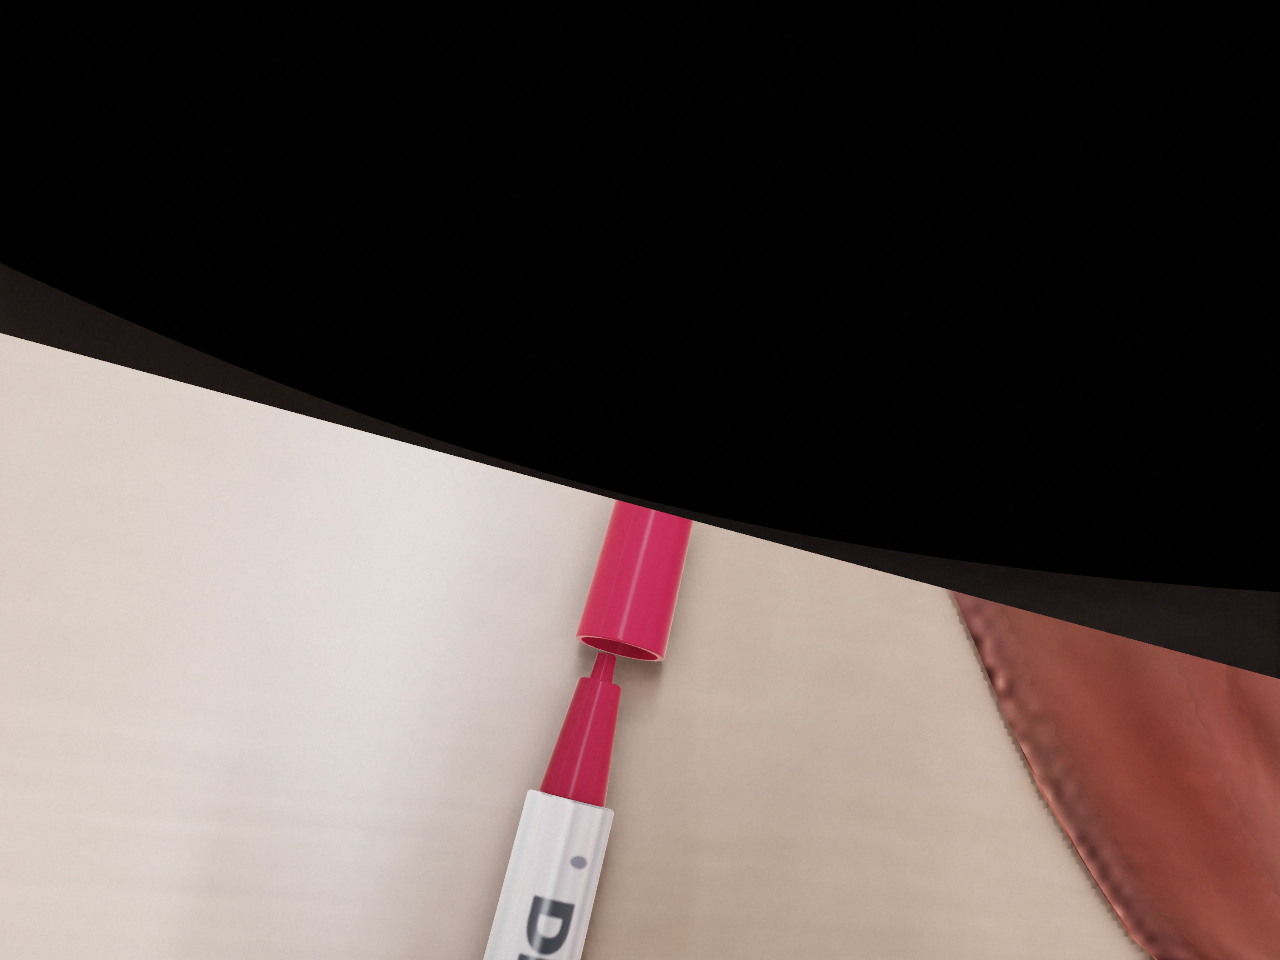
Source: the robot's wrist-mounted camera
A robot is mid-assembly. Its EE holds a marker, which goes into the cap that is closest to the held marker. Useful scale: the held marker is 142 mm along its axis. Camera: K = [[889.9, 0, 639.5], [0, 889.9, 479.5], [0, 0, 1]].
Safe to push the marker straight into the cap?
Yes. It's lined up and straight, so slide it straight in.
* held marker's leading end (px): x=607, y=654
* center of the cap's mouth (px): x=619, y=648
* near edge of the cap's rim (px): x=621, y=642
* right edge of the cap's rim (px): x=657, y=658
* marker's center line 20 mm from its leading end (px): x=579, y=766
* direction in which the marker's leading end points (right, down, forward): [0.23, -0.91, 0.34]
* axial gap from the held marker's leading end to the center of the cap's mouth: 1.4 mm
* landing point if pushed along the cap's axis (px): x=609, y=647
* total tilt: 1°
